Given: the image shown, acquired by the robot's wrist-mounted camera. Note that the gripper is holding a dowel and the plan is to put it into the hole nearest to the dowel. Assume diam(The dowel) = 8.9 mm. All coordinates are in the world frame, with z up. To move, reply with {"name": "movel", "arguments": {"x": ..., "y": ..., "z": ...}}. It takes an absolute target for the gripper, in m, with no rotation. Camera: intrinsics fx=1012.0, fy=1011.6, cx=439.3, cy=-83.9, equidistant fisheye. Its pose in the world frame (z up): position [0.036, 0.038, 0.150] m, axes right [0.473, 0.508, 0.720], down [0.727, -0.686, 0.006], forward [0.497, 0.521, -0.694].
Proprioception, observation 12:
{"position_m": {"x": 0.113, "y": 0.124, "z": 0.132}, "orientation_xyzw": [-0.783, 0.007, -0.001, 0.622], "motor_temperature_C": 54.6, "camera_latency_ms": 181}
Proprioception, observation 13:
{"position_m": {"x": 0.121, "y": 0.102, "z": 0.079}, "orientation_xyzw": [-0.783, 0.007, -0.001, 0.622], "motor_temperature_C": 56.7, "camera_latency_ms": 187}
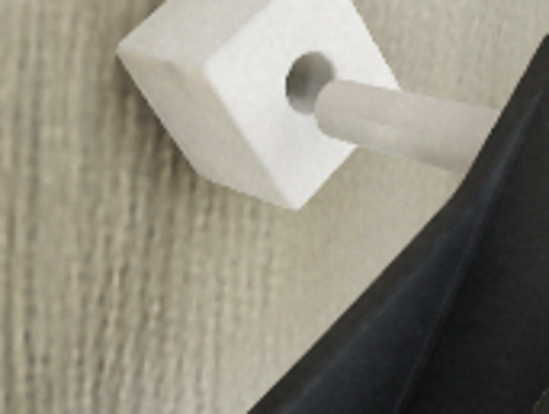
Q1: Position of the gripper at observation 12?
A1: {"x": 0.113, "y": 0.124, "z": 0.132}

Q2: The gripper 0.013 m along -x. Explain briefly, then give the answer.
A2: Now at {"x": 0.121, "y": 0.102, "z": 0.079}
Move by {"x": -0.013, "y": 0.000, "z": 0.000}
x: 0.121 - 0.013 = 0.108
y: 0.102 + 0.000 = 0.102
z: 0.079 + 0.000 = 0.079
=> {"name": "movel", "arguments": {"x": 0.108, "y": 0.102, "z": 0.079}}

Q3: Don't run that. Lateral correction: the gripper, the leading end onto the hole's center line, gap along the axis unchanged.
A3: {"name": "movel", "arguments": {"x": 0.123, "y": 0.106, "z": 0.079}}
